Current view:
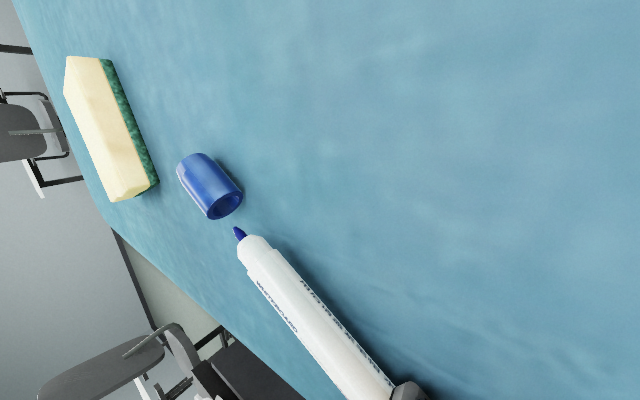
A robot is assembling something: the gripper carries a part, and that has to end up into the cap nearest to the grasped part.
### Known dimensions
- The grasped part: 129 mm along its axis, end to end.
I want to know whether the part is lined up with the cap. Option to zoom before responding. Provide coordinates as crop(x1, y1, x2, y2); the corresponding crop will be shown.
crop(160, 180, 270, 290)
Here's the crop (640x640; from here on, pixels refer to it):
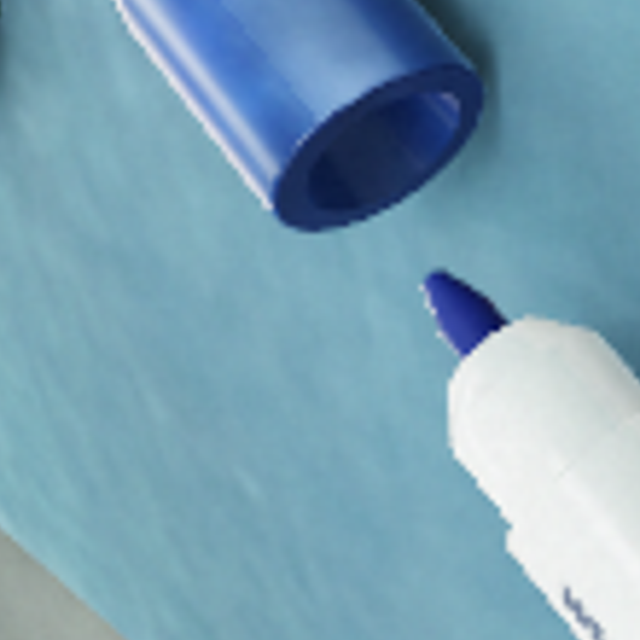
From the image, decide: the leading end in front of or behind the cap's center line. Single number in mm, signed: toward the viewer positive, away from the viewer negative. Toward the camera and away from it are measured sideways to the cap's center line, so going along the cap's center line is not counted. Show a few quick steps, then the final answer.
Leading end at [433, 277], cap at [385, 152]
Gap along the axis ≈ 12.1 mm
Pushed straight in, it lands at [344, 166]
Its miss has a component of 11.7 px toward the viewer
Scale that way ≈ 5.94 px/mm
Offset = 11.7 / 5.94 = 2.0 mm
So: 2.0
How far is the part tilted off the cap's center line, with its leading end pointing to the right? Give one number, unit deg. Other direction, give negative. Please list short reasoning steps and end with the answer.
Leading end at [433, 277]
20 mm back along its center line: [594, 472]
If it were straight, that would be at [590, 475]
The difference has a component of 5.1 px to the right
At about 14.38 px/mm, that's 5.1 / 14.38 = 0.4 mm
Its tail end leans asin(0.4 / 20) = 1° that way, so its leading end points to the left
So: -1
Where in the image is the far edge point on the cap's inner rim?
[408, 182]
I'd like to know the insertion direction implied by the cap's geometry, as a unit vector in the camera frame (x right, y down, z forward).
[-0.67, -0.70, 0.25]
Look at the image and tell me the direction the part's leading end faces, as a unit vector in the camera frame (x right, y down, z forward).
[-0.68, -0.69, 0.25]
